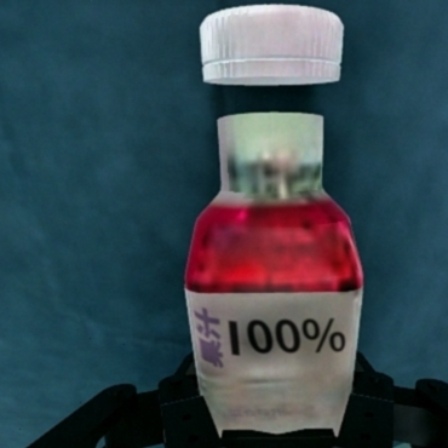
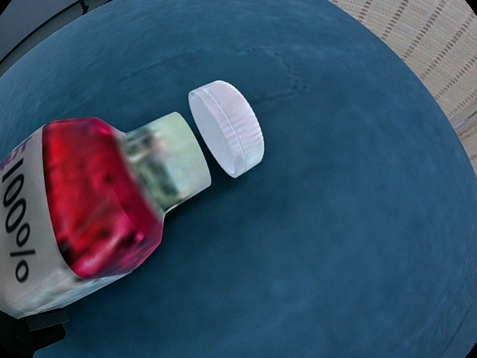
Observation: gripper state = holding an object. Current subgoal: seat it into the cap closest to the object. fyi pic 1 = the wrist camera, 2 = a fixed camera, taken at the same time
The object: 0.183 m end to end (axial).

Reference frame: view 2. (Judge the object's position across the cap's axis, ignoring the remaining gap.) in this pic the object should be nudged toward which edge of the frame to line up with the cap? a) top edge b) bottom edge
a
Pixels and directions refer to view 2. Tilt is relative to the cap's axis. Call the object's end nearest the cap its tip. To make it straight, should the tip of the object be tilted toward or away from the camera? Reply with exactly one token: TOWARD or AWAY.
TOWARD
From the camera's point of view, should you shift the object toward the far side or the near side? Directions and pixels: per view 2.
The near side
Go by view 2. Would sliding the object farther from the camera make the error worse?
Yes
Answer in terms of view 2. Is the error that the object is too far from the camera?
Yes
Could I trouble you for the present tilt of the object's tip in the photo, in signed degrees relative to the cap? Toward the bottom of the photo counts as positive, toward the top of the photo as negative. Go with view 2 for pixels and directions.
+2°
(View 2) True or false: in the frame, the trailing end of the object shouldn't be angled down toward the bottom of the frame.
False
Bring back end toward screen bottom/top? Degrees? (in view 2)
Toward screen bottom, 2°
